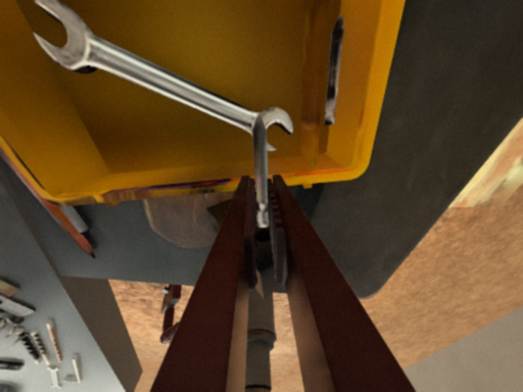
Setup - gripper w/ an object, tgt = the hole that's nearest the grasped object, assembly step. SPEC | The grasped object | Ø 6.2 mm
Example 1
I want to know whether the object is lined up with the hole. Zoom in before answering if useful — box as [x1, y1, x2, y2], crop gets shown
[220, 150, 330, 260]
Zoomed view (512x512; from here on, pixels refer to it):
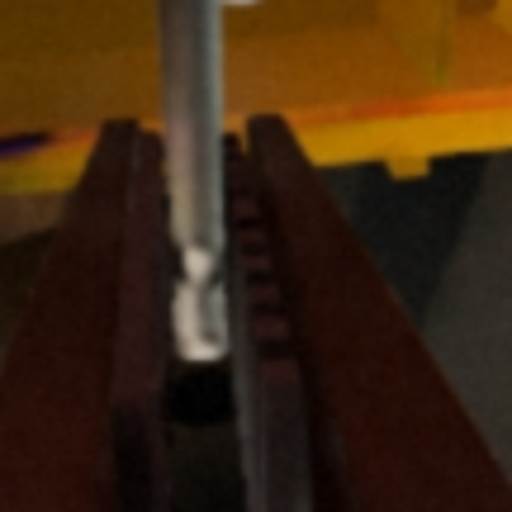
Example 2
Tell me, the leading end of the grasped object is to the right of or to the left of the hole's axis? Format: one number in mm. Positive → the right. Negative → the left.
+0.6
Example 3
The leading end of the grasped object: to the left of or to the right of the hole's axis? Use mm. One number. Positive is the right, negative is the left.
+0.6
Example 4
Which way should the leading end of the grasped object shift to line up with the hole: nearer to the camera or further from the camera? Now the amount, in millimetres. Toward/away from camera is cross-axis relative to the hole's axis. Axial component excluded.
0.3 mm further
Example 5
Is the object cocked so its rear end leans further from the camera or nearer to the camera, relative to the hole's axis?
Further
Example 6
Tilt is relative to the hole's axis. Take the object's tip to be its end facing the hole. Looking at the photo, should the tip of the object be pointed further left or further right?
It should be pointed further right.
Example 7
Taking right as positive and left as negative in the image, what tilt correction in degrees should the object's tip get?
4°
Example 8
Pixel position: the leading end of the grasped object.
(201, 350)
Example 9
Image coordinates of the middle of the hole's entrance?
(201, 397)
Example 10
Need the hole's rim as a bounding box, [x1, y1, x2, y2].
[160, 370, 243, 427]
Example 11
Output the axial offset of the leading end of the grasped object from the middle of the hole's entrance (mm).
7.2
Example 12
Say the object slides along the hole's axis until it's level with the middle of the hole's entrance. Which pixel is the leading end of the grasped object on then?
(207, 398)
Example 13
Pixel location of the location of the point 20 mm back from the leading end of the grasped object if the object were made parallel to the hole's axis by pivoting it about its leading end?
(183, 193)
